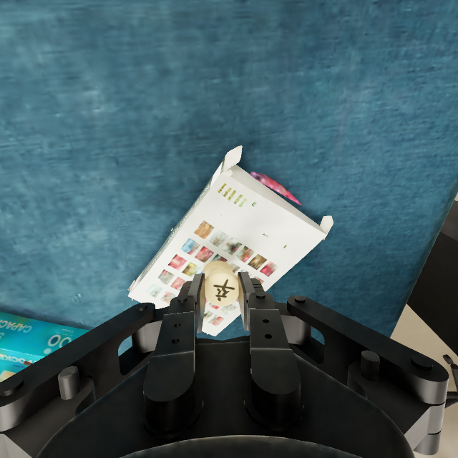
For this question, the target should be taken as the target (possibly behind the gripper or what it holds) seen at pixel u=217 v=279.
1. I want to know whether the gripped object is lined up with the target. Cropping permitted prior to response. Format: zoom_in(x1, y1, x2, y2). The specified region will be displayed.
zoom_in(160, 210, 260, 310)
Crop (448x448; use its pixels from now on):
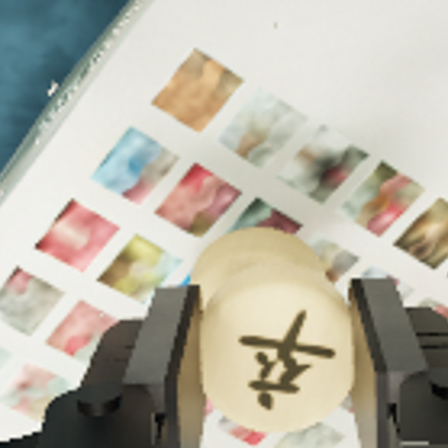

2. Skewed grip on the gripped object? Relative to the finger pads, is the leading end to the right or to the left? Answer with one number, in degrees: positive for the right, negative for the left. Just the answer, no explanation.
0.0

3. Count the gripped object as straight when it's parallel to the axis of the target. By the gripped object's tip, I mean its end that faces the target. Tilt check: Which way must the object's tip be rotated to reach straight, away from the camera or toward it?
The tip must be rotated 19.6° toward the camera.

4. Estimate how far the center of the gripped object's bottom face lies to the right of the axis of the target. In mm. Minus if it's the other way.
+3.3

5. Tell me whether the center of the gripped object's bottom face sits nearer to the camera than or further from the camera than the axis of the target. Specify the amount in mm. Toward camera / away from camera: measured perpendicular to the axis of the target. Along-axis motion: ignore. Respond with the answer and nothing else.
8.2 mm nearer

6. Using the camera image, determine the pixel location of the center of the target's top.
(257, 312)

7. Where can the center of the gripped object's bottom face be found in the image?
(276, 334)

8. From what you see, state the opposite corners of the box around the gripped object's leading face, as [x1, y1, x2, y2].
[198, 259, 354, 408]

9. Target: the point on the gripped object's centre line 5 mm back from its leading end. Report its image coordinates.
(277, 346)

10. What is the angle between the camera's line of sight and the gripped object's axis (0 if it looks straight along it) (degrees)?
21.8

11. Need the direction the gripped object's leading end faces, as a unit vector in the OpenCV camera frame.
[-0.04, -0.13, 0.99]

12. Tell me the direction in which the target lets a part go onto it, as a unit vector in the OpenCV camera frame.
[-0.03, -0.46, 0.89]

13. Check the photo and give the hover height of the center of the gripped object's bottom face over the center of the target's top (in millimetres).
15.3

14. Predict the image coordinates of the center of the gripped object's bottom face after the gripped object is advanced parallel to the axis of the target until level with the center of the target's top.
(276, 276)
